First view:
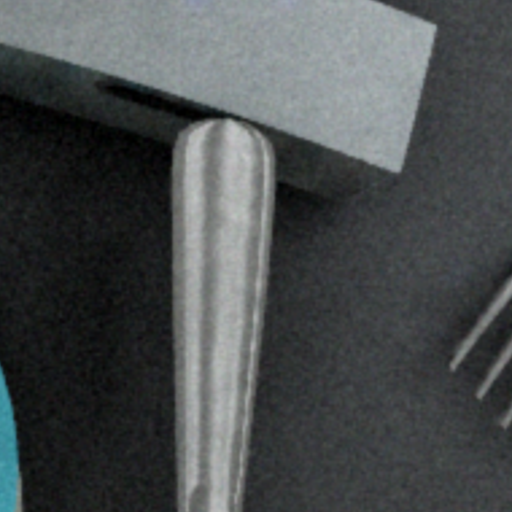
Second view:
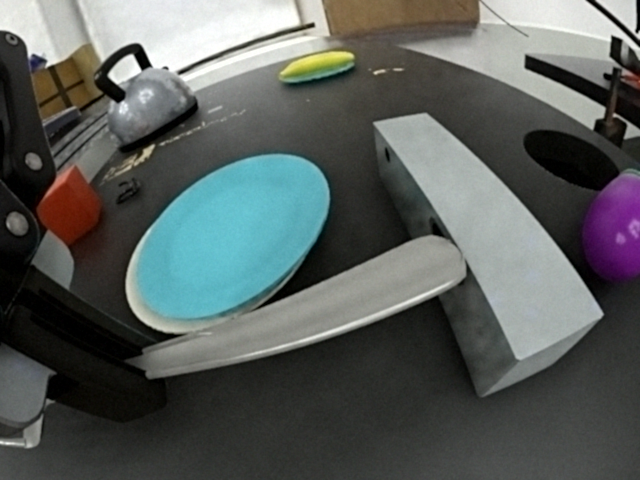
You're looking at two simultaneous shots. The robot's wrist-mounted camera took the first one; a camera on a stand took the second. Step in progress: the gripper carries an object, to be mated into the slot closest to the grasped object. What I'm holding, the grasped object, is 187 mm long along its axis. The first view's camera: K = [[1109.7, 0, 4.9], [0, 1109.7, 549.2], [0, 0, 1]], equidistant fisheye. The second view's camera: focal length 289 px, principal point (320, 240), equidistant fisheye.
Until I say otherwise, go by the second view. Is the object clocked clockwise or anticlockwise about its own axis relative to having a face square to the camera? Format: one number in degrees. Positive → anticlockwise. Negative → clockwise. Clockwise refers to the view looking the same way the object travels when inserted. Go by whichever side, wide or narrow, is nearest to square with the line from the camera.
33
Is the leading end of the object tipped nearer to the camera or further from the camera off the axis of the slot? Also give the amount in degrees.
further, 10°
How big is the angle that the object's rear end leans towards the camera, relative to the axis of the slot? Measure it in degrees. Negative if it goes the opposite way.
10
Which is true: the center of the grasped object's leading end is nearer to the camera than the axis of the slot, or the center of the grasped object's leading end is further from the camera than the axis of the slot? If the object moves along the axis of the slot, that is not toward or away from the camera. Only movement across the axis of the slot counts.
nearer
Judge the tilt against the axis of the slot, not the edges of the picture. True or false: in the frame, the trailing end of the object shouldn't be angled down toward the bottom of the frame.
True
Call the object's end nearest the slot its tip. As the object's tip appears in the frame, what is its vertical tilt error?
Tip tilted up
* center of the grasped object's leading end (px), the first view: (225, 120)
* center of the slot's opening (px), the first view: (167, 106)
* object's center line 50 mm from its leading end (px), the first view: (211, 447)
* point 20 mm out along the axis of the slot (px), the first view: (132, 221)
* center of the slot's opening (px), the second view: (445, 249)
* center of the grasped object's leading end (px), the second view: (456, 249)
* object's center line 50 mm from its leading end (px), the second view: (250, 339)
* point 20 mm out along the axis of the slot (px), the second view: (377, 267)
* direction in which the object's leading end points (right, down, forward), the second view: [0.92, -0.36, 0.13]
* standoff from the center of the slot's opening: 2 mm
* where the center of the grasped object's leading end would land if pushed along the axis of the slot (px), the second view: (463, 247)
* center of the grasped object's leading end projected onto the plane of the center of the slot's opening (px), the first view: (229, 108)
